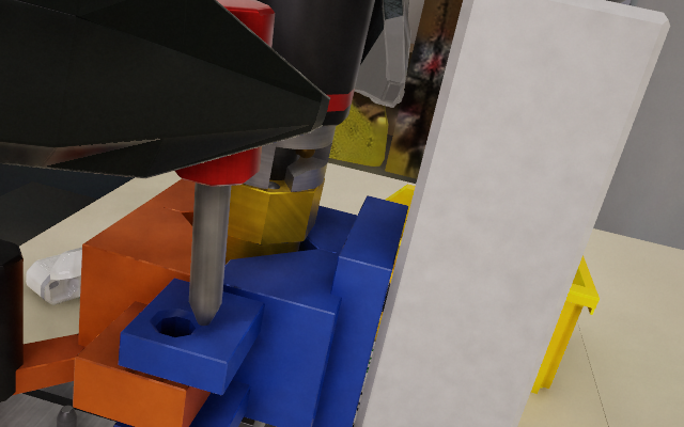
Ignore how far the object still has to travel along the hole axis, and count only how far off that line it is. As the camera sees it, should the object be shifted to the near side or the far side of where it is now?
the far side

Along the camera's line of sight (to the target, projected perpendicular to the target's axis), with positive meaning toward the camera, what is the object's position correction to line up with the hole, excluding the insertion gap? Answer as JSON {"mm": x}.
{"mm": -1}

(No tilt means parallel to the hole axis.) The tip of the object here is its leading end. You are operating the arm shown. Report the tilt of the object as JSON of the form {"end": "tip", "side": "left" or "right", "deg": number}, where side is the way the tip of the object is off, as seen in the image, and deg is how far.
{"end": "tip", "side": "right", "deg": 3.0}

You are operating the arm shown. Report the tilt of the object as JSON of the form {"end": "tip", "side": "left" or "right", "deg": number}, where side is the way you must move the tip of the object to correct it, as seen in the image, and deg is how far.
{"end": "tip", "side": "left", "deg": 3.0}

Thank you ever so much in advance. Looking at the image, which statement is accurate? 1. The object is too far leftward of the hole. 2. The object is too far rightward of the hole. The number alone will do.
2

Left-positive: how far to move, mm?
5 mm
